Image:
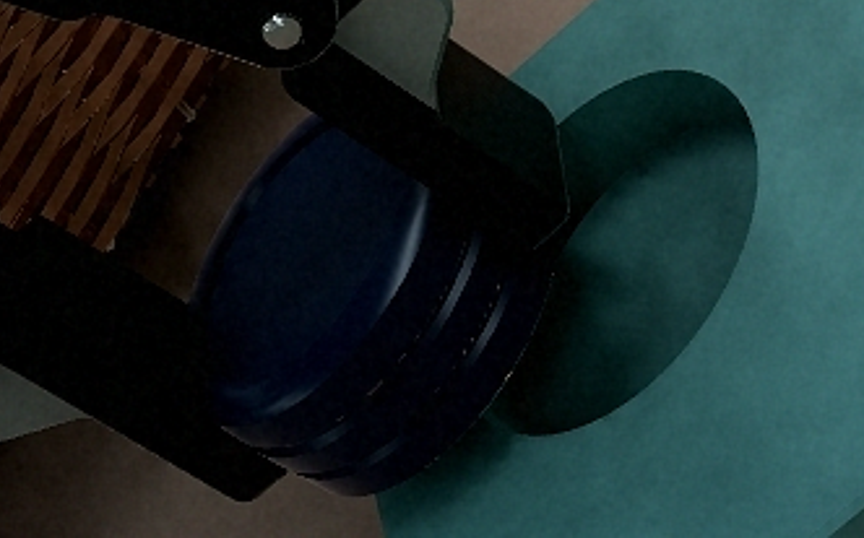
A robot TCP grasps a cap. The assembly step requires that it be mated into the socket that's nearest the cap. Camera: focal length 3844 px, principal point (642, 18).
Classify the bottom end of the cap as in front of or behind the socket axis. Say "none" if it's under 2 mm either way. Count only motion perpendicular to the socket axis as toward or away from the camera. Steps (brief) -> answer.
Leading end at (429, 324), socket at (602, 249)
Gap along the axis ≈ 3.9 mm
Pushed straight in, it lands at (452, 339)
Its miss has a component of 75.5 px away from the viewer
Scale that way ≈ 5.02 px/mm
Offset = 75.5 / 5.02 = 15.0 mm
=> Behind
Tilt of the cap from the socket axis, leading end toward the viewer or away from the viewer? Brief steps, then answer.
If it were straight, the cap would be seen about 56° from end-on
It's seen about 61° from end-on
Its tail end leans 61 - 56 = 5° away from the viewer, so its leading end points toward the viewer
=> Toward
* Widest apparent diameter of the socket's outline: 409 px
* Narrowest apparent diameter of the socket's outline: 239 px
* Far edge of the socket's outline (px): (503, 188)
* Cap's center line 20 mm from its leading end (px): (299, 243)
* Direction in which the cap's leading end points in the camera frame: [0.71, 0.50, 0.49]
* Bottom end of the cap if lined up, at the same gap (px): (579, 233)
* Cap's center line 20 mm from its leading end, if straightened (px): (307, 246)
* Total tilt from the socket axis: 5°
